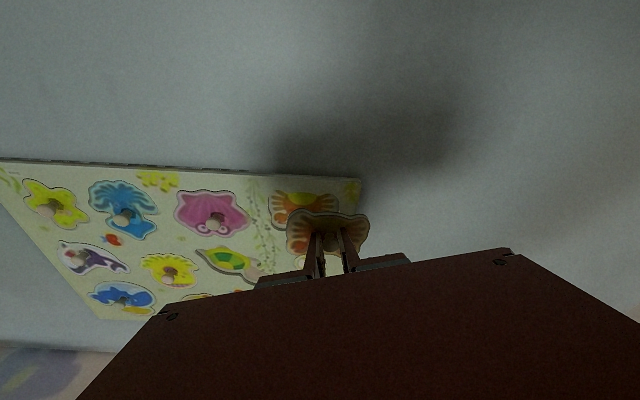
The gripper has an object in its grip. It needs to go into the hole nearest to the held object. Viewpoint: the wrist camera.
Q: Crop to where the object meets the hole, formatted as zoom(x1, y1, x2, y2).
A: zoom(250, 120, 430, 300)
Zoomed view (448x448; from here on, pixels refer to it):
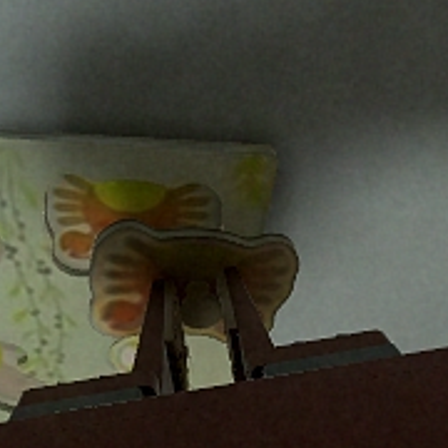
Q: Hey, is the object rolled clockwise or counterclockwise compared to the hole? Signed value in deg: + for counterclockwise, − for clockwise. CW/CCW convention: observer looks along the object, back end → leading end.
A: -6
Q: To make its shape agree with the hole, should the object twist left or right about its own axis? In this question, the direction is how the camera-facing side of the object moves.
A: Left
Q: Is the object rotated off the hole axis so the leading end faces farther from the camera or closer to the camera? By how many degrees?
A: 1° closer
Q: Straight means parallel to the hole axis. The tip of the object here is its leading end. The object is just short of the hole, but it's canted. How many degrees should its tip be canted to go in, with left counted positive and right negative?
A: -5°
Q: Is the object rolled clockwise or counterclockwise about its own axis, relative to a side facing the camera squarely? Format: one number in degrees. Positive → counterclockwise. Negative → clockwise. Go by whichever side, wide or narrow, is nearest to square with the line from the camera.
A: -17
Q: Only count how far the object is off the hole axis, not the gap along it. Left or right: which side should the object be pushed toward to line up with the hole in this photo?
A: left
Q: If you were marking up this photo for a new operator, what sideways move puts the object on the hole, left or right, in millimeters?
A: Left, 19 mm
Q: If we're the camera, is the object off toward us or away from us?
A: toward us
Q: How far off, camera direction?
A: 8 mm too close to the camera.
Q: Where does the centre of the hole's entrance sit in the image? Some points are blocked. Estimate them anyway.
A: (133, 232)
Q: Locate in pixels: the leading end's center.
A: (189, 282)
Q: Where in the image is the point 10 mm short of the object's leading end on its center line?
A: (193, 308)
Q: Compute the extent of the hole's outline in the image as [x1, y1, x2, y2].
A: [43, 174, 223, 283]
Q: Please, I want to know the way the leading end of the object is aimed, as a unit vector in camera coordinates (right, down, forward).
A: [-0.08, -0.61, 0.79]
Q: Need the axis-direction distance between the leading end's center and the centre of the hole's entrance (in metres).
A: 0.031
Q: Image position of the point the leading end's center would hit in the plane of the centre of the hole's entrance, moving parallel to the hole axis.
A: (189, 217)
